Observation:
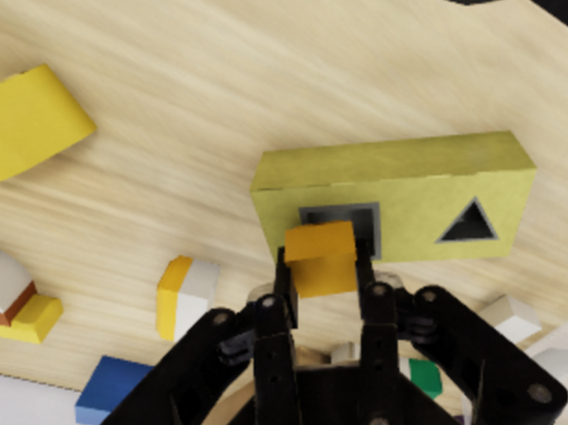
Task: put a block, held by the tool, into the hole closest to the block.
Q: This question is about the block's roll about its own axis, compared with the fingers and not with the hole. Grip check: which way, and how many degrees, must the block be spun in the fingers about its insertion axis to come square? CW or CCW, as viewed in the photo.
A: CW 4°
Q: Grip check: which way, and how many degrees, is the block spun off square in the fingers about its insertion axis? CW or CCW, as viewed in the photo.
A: CCW 4°
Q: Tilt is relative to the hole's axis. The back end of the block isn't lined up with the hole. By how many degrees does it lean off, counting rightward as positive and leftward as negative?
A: +7°
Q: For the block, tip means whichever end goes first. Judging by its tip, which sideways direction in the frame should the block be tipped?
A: Right
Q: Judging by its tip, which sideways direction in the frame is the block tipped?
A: Left
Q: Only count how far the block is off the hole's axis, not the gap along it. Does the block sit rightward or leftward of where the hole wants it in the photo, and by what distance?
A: Leftward, 10.0 mm
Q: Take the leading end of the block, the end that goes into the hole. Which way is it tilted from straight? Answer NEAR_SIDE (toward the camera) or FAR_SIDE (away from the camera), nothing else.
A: NEAR_SIDE
